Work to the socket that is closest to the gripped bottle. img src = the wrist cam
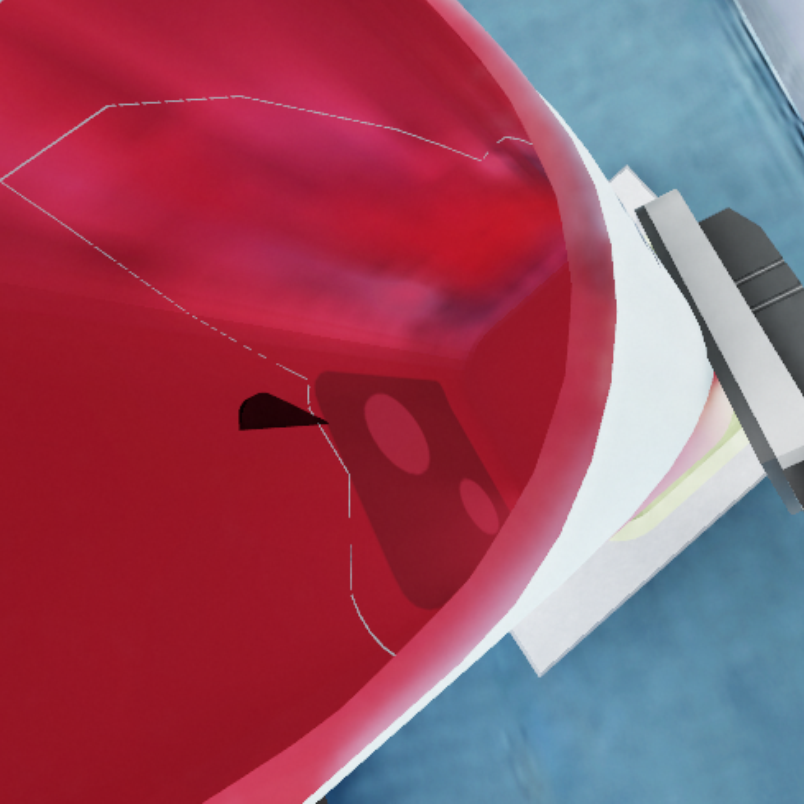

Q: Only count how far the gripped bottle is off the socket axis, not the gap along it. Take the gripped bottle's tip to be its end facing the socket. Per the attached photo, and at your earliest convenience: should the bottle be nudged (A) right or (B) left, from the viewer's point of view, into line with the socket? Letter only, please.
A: A

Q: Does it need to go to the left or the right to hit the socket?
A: right

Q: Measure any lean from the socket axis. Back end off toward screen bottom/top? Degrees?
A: Toward screen top, 10°

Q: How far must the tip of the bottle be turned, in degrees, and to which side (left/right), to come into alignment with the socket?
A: 6 degrees, left

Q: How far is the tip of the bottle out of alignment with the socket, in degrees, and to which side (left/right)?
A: 6 degrees, right

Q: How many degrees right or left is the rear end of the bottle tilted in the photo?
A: 6° left.
